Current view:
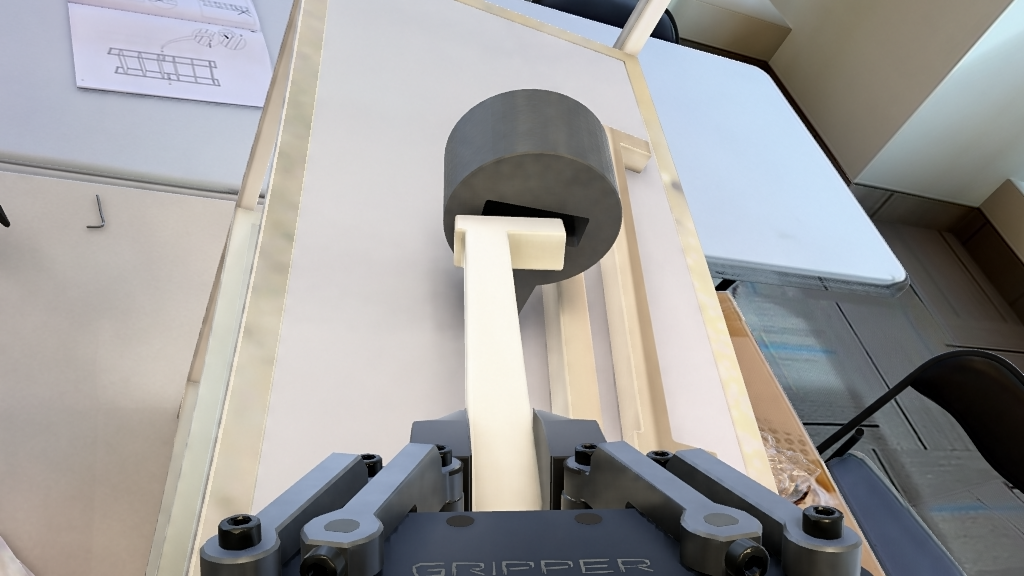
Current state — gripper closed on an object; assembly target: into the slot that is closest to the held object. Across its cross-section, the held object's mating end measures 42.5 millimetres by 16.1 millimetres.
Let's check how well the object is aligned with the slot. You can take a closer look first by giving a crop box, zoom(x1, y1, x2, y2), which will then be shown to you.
zoom(350, 76, 850, 576)
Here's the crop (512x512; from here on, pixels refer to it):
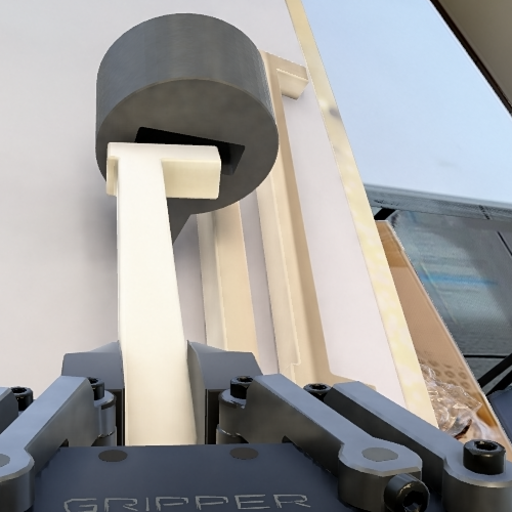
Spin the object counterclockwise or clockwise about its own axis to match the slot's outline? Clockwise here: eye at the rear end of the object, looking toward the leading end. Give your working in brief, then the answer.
Across its leading end, its midline runs from [106, 160] to [215, 164]
Matched to the slot, that would run from [108, 150] to [214, 174]
So it's rolled about 11° counterclockwise
Answer: Clockwise
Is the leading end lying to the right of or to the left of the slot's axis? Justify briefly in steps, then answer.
Leading end at [161, 162], slot at [187, 151]
Gap along the axis ≈ 4.9 mm
Pushed straight in, it lands at [161, 153]
Its miss has a component of 26.4 px left
Scale that way ≈ 2.55 px/mm
Offset = 26.4 / 2.55 = 10.4 mm
Answer: Left
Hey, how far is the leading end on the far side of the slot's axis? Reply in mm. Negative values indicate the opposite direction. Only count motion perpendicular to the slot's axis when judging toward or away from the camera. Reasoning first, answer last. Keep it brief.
Leading end at [161, 162], slot at [187, 151]
Gap along the axis ≈ 4.9 mm
Pushed straight in, it lands at [161, 153]
Its miss has a component of 0.1 px to the far side
Scale that way ≈ 1.9 px/mm
Offset = 0.1 / 1.9 = 0.1 mm
Answer: 0.1
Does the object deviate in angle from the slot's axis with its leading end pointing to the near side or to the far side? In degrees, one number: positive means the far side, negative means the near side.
20
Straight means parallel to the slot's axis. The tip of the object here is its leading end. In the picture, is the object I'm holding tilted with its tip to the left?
Yes
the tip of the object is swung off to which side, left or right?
left
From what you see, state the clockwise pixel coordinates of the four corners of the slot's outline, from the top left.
[139, 126], [246, 145], [232, 176], [129, 157]
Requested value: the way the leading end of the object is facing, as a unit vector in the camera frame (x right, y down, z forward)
[-0.05, -0.44, 0.90]
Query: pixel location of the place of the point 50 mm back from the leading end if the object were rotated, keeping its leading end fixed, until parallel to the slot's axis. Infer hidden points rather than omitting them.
[167, 258]
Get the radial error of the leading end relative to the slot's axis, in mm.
10.4 mm
